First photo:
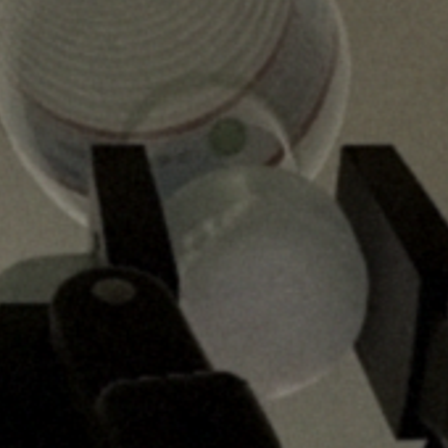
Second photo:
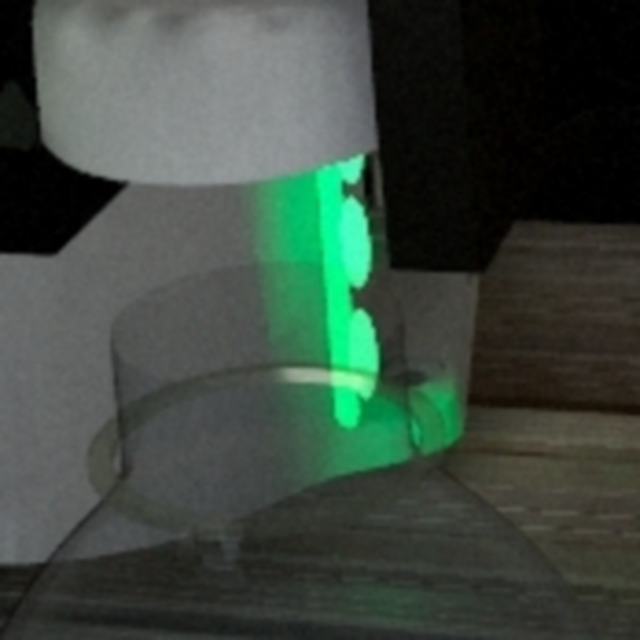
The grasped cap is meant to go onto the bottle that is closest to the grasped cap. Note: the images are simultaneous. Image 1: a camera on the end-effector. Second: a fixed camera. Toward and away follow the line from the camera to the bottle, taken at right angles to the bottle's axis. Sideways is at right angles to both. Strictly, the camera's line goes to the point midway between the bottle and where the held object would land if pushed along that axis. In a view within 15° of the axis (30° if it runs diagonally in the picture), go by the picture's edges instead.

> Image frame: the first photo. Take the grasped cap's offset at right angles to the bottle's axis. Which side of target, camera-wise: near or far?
Far.

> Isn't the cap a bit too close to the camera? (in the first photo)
No

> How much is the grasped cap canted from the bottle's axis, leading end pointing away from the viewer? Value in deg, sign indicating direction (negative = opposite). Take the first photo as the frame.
1

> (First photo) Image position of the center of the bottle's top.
(219,194)

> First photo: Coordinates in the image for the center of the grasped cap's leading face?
(243,266)

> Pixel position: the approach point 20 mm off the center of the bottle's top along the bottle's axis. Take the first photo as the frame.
(245,264)

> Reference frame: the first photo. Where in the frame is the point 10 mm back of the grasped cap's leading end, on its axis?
(257,305)

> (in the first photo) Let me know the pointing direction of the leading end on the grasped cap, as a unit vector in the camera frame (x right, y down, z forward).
[-0.02, -0.34, 0.94]

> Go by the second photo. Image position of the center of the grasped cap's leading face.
(235,118)

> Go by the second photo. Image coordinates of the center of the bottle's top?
(256,320)

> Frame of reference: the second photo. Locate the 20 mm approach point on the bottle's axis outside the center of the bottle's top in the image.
(234,72)

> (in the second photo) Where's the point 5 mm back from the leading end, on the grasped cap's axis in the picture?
(229,53)

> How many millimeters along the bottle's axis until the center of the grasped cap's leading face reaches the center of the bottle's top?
17 mm

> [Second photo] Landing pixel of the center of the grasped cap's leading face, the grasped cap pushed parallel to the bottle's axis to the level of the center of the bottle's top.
(254,330)

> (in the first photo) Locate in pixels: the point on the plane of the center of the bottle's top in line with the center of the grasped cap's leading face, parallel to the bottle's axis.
(221,206)
